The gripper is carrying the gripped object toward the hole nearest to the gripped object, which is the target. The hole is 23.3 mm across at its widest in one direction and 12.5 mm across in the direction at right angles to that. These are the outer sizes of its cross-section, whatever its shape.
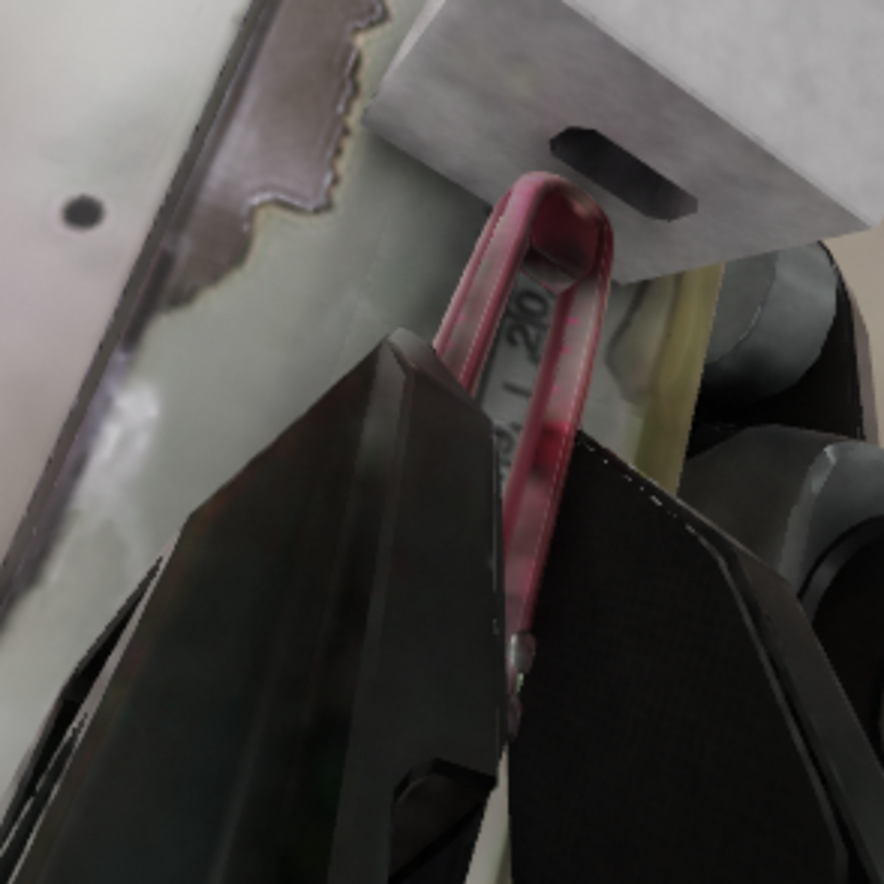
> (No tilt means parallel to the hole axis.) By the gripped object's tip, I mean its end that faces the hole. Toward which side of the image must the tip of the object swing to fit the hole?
Right
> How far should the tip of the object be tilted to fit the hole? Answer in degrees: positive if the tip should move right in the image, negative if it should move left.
+5°
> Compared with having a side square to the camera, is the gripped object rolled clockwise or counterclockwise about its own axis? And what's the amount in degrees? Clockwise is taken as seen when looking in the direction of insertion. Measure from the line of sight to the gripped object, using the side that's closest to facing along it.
25 degrees clockwise
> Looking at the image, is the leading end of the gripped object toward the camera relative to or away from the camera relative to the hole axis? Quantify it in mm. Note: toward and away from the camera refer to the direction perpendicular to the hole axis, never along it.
5.0 mm away
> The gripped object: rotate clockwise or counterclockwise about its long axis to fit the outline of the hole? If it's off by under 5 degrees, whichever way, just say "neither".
neither
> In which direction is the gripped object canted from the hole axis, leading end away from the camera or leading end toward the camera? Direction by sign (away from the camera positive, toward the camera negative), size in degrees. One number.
23
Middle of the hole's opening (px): [623, 176]
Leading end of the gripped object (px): [567, 196]
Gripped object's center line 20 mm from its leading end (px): [537, 291]
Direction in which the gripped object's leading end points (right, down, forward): [0.26, -0.70, 0.67]
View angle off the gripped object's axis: 42 degrees
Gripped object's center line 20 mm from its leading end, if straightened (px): [515, 313]
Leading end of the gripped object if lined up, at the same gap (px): [613, 199]
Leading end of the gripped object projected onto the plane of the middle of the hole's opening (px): [577, 174]
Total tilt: 24 degrees
